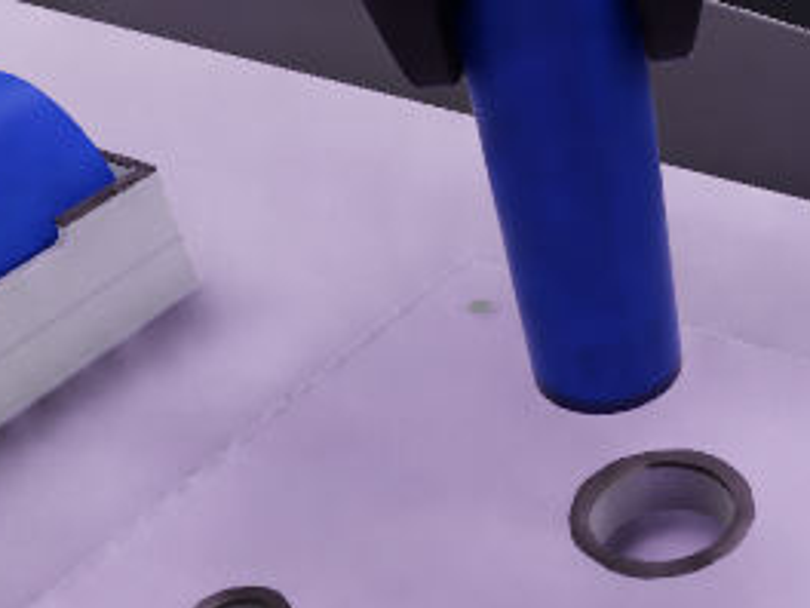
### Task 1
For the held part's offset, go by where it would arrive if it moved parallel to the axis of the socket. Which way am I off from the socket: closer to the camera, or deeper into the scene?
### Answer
Deeper into the scene.
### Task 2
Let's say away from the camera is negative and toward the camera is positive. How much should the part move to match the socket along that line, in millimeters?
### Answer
+1.9 mm
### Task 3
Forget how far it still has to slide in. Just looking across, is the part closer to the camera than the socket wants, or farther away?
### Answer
farther away
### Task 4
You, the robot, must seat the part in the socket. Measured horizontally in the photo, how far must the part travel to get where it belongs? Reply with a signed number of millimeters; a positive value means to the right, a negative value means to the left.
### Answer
+3.8 mm
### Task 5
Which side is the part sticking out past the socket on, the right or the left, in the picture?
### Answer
left
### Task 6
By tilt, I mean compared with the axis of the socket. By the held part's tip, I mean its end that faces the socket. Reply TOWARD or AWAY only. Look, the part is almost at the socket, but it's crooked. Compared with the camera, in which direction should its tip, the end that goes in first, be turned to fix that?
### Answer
TOWARD
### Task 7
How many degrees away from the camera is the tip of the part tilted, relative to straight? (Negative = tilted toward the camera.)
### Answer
3.9°
